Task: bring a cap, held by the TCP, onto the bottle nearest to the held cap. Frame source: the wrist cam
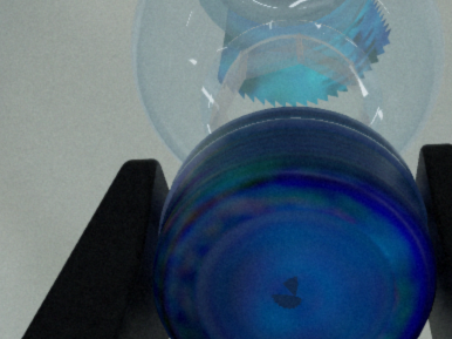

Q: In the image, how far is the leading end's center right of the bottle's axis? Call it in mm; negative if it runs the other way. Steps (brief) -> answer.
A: Leading end at (294, 221), bottle at (292, 134)
Gap along the axis ≈ 31.3 mm
Pushed straight on, it lands at (289, 123)
Its miss has a component of 2.7 px left
Scale that way ≈ 6.07 px/mm
Offset = 2.7 / 6.07 = 0.4 mm
So: -0.4
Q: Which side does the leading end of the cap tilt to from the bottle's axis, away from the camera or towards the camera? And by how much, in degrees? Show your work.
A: If it were straight, the cap would be seen about 31° from end-on
It's seen about 31° from end-on
Its back end leans 31 - 31 = 0°
So: 0°
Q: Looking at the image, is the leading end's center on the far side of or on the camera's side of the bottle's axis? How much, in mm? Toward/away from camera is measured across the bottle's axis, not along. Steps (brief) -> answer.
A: Leading end at (294, 221), bottle at (292, 134)
Gap along the axis ≈ 31.3 mm
Pushed straight on, it lands at (289, 123)
Its miss has a component of 10.6 px towards the camera
Scale that way ≈ 5.56 px/mm
Offset = 10.6 / 5.56 = 1.9 mm
So: camera's side, 1.9 mm
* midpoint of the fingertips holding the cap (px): (275, 173)
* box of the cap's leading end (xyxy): [167, 104, 420, 324]
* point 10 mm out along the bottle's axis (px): (294, 161)
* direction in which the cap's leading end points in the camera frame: [-0.03, -0.41, 0.91]
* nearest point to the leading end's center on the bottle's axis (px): (298, 234)
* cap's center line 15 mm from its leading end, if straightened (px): (297, 292)
